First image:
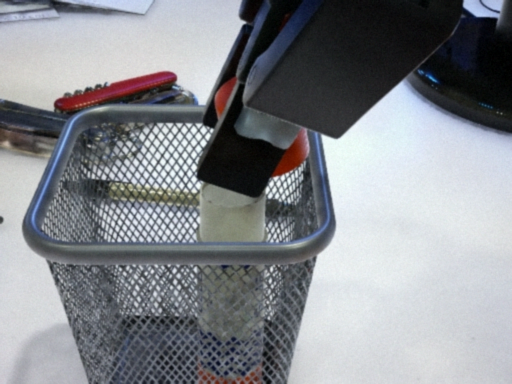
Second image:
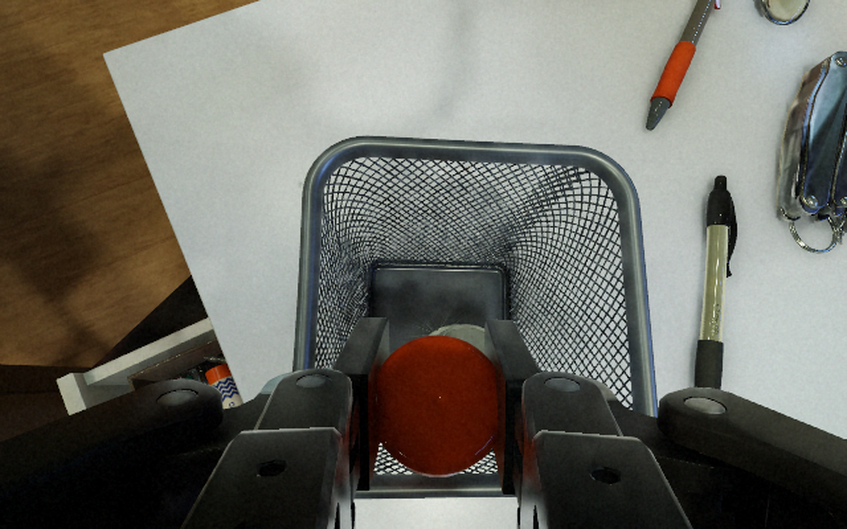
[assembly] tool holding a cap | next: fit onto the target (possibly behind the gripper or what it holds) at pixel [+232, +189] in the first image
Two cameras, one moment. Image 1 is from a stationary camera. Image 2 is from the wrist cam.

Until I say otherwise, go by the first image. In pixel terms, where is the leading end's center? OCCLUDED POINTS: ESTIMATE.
(268, 153)
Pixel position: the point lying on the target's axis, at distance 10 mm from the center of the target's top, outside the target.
(233, 165)
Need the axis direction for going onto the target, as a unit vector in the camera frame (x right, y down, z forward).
[-0.02, 0.84, 0.54]
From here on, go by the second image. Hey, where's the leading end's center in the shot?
(437, 415)
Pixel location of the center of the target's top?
(467, 365)
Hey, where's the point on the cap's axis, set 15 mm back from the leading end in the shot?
(437, 407)
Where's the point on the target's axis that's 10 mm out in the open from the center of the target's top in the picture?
(473, 365)
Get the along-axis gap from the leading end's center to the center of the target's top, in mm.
20.9
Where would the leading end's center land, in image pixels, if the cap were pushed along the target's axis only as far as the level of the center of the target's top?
(429, 408)
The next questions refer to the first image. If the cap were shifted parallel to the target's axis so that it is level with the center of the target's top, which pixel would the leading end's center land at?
(266, 206)
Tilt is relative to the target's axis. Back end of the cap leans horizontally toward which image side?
Left
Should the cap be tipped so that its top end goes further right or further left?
right
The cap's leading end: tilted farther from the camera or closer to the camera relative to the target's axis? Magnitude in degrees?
6° farther
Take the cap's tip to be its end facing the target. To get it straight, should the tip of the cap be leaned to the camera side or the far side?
Lean it 6° to the camera side.
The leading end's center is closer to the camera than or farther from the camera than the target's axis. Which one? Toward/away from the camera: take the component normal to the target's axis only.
Closer
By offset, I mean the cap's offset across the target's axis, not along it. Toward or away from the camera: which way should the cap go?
Away from the camera
